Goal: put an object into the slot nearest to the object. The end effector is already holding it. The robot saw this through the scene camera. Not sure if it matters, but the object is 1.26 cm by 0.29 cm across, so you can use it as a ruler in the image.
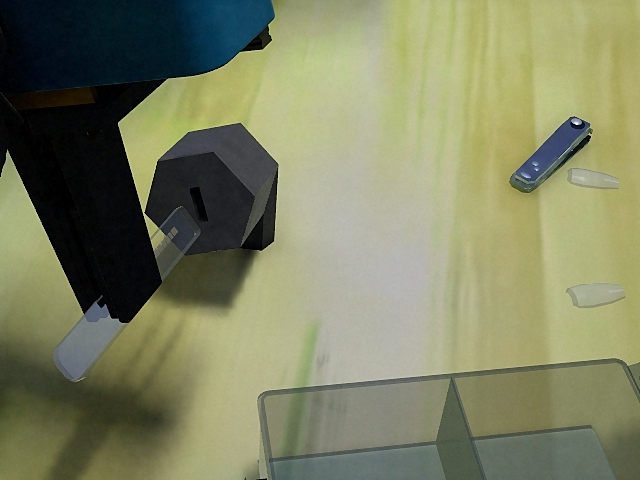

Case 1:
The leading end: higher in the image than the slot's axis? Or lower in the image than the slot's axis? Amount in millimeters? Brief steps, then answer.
Leading end at [189, 219], slot at [198, 204]
Gap along the axis ≈ 8.5 mm
Pushed straight in, it lands at [196, 211]
Its miss has a component of 6.8 px down in the image
Scale that way ≈ 2.53 px/mm
Offset = 6.8 / 2.53 = 2.7 mm
=> 2.7 mm lower
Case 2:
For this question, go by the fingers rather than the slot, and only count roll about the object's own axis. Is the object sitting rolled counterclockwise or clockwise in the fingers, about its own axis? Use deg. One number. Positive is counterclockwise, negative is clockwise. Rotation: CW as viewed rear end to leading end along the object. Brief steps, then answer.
Across its leading end, its midline runs from [179, 205] to [199, 232]
Square in the fingers, that would run from [184, 204] to [194, 233]
So it's rolled about 21° counterclockwise
=> 21
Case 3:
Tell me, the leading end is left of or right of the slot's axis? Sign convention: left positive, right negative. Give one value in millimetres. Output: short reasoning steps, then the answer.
Leading end at [189, 219], slot at [198, 204]
Gap along the axis ≈ 8.5 mm
Pushed straight in, it lands at [196, 211]
Its miss has a component of 2.8 px left
Scale that way ≈ 2.6 px/mm
Offset = 2.8 / 2.6 = 1.1 mm
=> 1.1
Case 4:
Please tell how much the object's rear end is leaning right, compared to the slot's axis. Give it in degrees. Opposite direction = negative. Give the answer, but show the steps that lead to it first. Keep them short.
Leading end at [189, 219]
50 mm back along its center line: [124, 296]
If it were straight, that would be at [143, 273]
The difference has a component of 21.7 px left
At about 2.94 px/mm, that's 21.7 / 2.94 = 7.4 mm
Its rear end leans asin(7.4 / 50) = 9° that way, so its leading end points right
=> -9
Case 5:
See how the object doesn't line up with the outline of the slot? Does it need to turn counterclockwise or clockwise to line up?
clockwise
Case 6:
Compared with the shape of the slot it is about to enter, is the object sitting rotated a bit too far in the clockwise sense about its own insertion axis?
No
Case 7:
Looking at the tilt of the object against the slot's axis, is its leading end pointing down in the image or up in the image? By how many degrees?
11° up
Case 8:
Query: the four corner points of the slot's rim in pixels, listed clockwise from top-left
[189, 188], [199, 186], [208, 221], [198, 222]
